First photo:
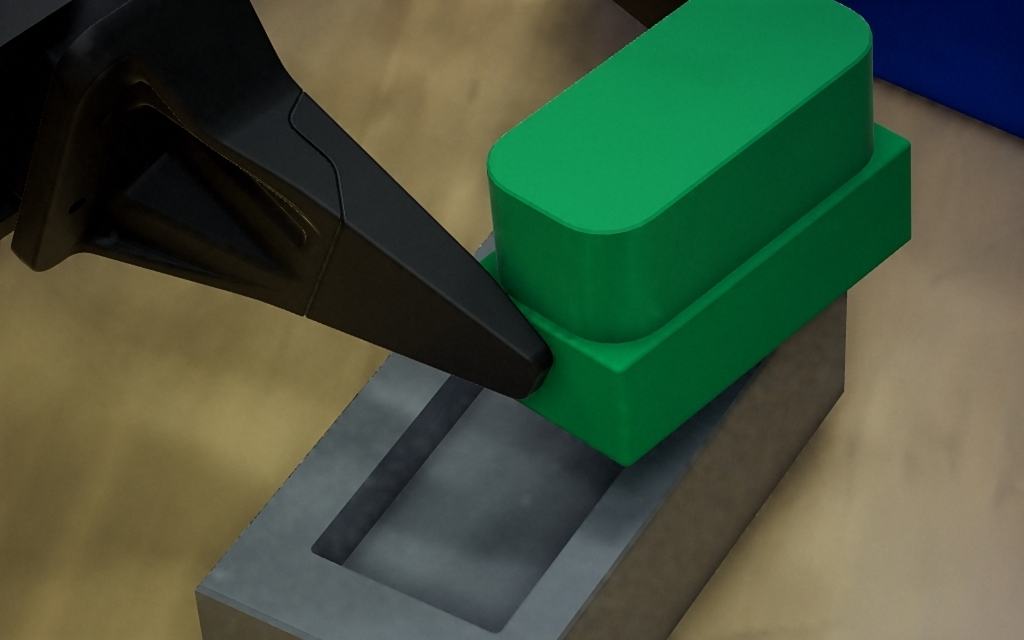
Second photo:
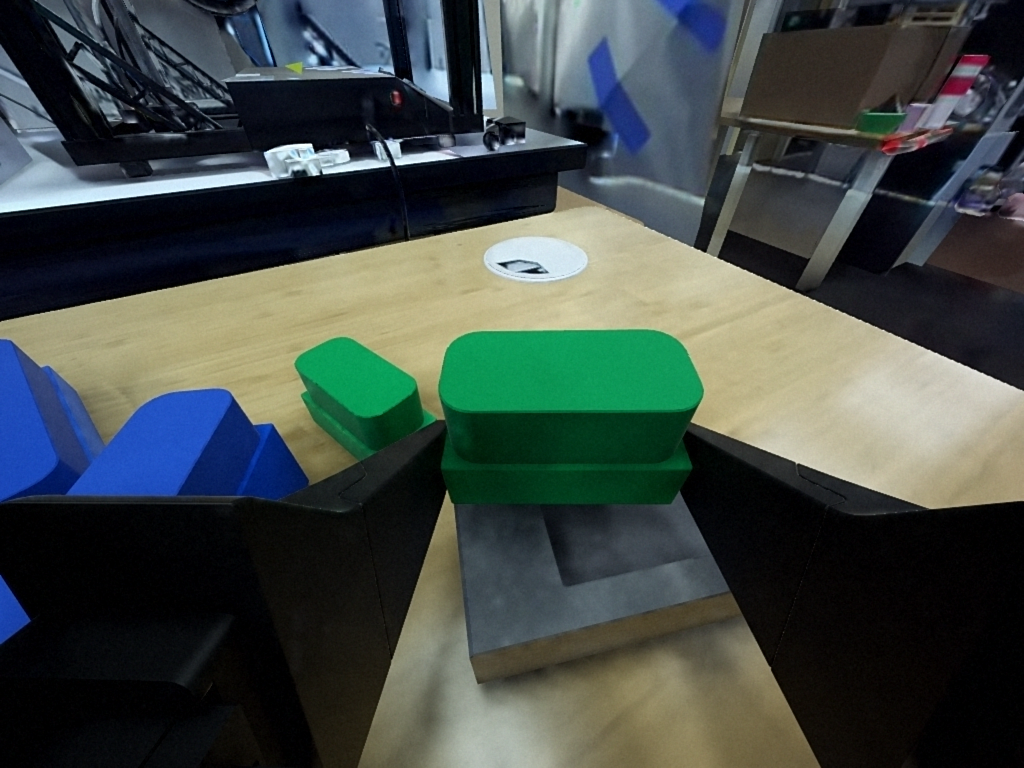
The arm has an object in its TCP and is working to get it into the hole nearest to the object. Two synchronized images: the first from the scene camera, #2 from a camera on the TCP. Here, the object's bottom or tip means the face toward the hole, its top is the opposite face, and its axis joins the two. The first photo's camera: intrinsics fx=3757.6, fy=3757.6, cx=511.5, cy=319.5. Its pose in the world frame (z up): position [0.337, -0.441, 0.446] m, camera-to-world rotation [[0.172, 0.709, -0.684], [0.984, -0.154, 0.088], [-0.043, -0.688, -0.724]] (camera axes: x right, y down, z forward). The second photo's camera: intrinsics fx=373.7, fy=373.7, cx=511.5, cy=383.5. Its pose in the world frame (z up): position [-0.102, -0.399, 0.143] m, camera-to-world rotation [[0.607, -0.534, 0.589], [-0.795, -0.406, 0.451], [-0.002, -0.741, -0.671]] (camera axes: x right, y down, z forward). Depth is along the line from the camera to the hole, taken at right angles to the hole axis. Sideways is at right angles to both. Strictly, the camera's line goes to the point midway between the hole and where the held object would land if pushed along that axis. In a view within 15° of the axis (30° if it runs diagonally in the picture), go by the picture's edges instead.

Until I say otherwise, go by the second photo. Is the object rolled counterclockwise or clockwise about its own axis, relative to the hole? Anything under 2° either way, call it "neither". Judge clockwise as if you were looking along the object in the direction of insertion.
clockwise

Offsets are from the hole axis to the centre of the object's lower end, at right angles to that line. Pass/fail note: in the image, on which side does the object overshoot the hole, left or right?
Left

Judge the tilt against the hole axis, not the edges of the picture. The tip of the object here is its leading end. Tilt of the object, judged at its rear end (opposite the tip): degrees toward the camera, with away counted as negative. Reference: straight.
4.2°

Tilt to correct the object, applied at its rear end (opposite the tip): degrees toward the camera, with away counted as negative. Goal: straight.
-4.2°
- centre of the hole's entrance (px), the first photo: (516, 445)
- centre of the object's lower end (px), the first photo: (694, 303)
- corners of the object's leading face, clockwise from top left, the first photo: (468, 371), (755, 151), (914, 237), (627, 469)
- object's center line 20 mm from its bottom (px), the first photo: (688, 200)
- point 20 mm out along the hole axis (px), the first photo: (510, 353)
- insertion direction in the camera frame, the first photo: [0.04, 0.69, 0.72]
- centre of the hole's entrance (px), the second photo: (643, 512)
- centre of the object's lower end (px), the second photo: (556, 457)
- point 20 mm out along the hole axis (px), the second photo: (660, 477)
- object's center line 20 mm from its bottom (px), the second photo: (561, 417)
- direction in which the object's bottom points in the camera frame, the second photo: [0.03, 0.69, 0.72]
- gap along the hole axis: 15.1 mm
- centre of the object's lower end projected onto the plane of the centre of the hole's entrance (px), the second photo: (553, 484)
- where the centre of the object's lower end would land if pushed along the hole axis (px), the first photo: (695, 373)
